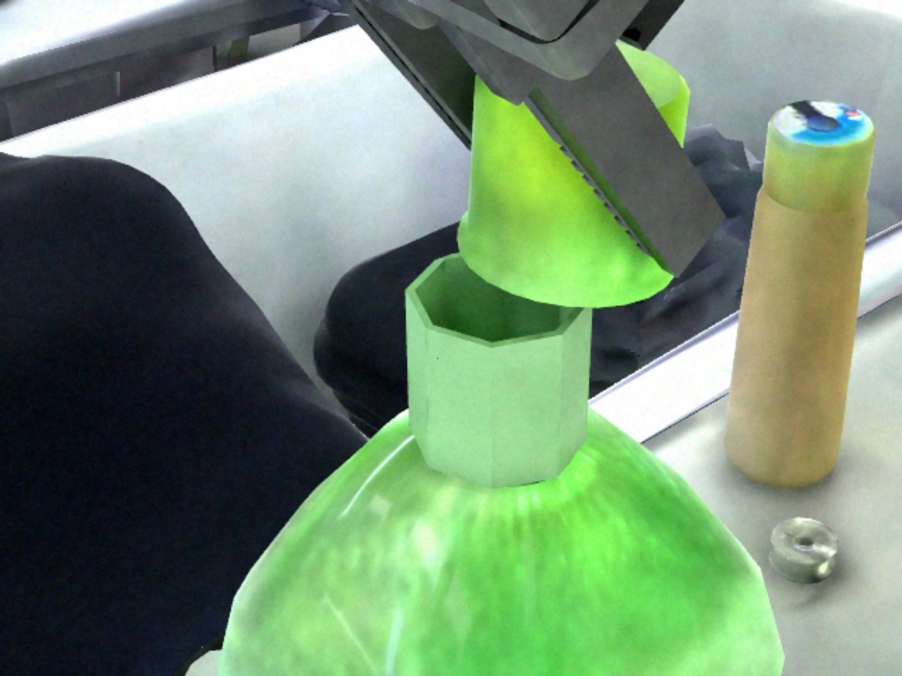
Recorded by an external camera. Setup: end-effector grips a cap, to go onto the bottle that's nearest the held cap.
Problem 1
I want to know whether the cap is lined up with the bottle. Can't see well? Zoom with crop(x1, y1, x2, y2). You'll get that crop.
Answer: crop(380, 0, 890, 510)
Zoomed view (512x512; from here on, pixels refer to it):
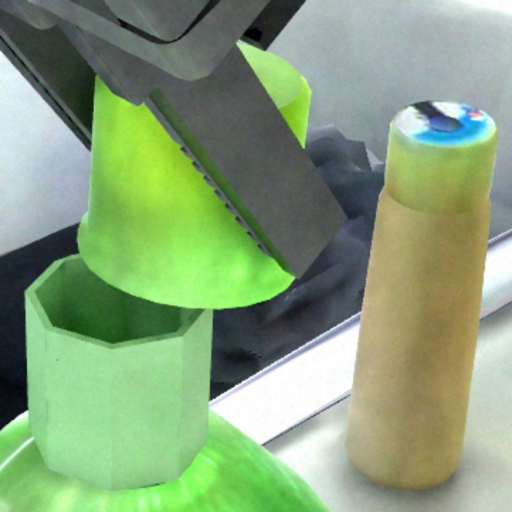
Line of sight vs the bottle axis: 56 deg
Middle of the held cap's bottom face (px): (188, 253)
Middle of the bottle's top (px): (119, 294)
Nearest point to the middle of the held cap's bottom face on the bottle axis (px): (119, 271)
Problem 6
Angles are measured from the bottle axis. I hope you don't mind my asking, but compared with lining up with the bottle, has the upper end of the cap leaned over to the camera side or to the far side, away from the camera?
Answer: Far side
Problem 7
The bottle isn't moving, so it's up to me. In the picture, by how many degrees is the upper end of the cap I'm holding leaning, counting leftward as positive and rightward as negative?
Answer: -3°
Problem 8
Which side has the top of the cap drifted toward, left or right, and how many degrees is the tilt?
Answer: Right, 3°
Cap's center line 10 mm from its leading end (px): (193, 200)
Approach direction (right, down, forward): [0.01, 0.82, 0.58]
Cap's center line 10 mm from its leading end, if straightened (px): (190, 201)
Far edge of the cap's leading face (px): (187, 201)
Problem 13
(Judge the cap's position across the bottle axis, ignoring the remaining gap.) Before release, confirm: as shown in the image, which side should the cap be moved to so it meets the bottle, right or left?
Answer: Left
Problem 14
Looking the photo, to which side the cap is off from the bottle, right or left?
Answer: Right
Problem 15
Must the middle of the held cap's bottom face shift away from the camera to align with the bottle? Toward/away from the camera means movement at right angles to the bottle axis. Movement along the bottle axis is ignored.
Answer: No
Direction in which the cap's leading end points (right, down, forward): [-0.04, 0.84, 0.54]
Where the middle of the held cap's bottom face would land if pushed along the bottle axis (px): (187, 276)
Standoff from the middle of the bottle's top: 5 mm
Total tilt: 4 deg
